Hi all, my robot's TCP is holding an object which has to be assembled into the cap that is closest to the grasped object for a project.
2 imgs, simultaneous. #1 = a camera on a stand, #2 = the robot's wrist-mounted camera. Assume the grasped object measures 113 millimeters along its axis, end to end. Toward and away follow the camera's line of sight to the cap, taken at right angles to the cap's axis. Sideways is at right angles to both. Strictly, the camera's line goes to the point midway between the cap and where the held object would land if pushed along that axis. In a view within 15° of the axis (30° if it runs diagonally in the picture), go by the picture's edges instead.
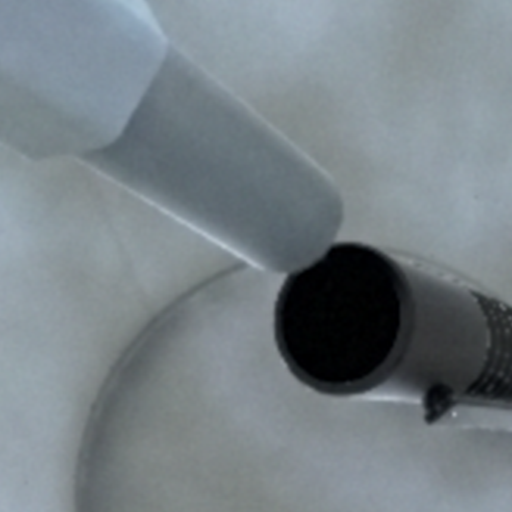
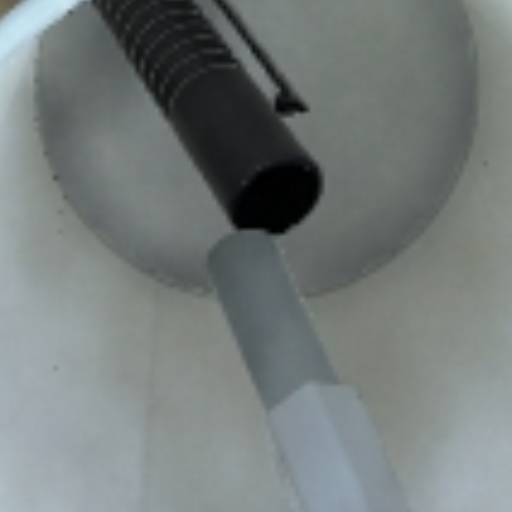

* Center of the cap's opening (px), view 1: x=339, y=318
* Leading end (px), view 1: x=288, y=217
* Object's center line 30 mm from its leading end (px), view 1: x=45, y=46
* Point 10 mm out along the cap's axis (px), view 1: x=275, y=303
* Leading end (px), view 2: x=242, y=258
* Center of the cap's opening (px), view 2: x=277, y=198
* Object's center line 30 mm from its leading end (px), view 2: x=321, y=441
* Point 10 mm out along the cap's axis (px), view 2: x=314, y=252
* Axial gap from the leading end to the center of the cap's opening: 5.5 mm
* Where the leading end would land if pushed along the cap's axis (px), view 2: x=222, y=228
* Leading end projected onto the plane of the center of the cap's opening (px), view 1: x=321, y=229
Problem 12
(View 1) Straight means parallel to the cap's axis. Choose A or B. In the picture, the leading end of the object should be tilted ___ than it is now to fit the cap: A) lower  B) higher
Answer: B
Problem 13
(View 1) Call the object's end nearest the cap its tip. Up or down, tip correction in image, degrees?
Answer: Up 9°
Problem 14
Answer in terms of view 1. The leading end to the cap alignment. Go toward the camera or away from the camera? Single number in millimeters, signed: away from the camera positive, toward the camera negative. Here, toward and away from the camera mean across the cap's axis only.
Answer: -3.8
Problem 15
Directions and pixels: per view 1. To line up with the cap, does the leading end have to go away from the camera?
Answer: No
